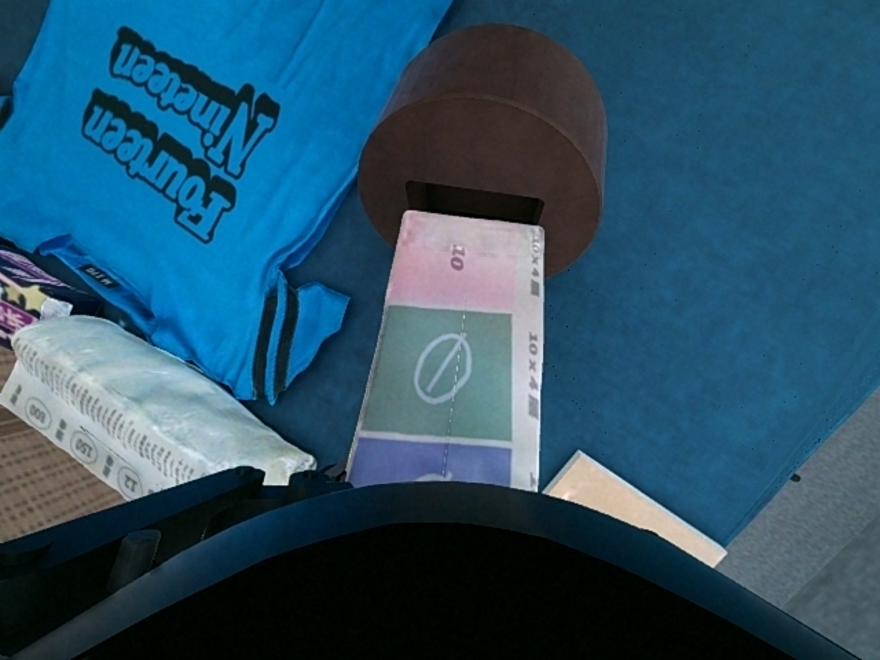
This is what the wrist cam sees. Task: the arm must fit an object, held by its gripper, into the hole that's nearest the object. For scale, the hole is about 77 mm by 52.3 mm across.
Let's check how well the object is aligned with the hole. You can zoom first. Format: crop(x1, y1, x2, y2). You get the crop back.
crop(270, 70, 730, 530)
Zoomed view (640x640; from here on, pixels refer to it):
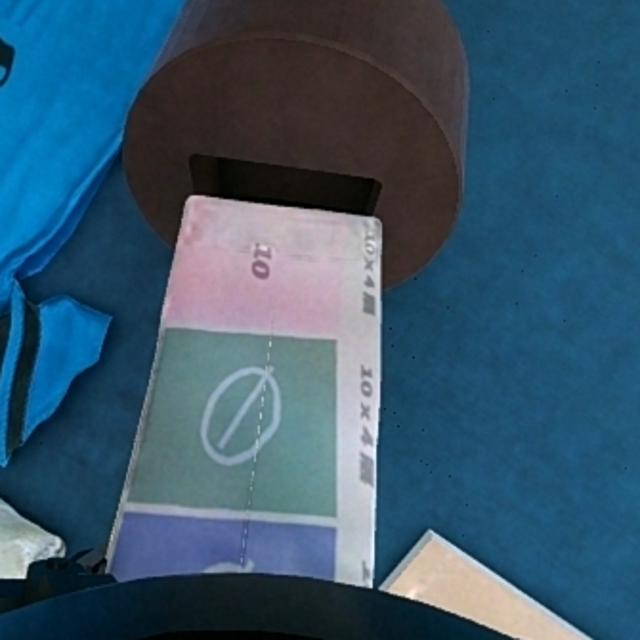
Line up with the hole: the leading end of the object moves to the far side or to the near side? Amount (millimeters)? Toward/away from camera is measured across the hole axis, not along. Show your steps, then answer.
Leading end at [277, 242], hole at [279, 215]
Gap along the axis ≈ 13.4 mm
Pushed straight in, it lands at [283, 218]
Its miss has a component of 1.6 px to the far side
Scale that way ≈ 1.62 px/mm
Offset = 1.6 / 1.62 = 1.0 mm
Answer: Near side, 1.0 mm
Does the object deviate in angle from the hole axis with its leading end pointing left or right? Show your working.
Leading end at [277, 242]
50 mm back along its center line: [264, 349]
If it were straight, that would be at [249, 346]
The difference has a component of 15.2 px right
At about 2.61 px/mm, that's 15.2 / 2.61 = 5.8 mm
Its rear end leans asin(5.8 / 50) = 7° that way, so its leading end points left
Answer: Left
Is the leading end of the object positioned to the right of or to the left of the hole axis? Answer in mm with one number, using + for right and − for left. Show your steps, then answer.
Leading end at [277, 242], hole at [279, 215]
Gap along the axis ≈ 13.4 mm
Pushed straight in, it lands at [283, 218]
Its miss has a component of 5.2 px right
Scale that way ≈ 2.28 px/mm
Offset = 5.2 / 2.28 = 2.3 mm
Answer: 2.3
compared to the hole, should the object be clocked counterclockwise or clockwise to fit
counterclockwise
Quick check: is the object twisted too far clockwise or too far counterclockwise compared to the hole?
clockwise
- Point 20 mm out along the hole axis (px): [269, 252]
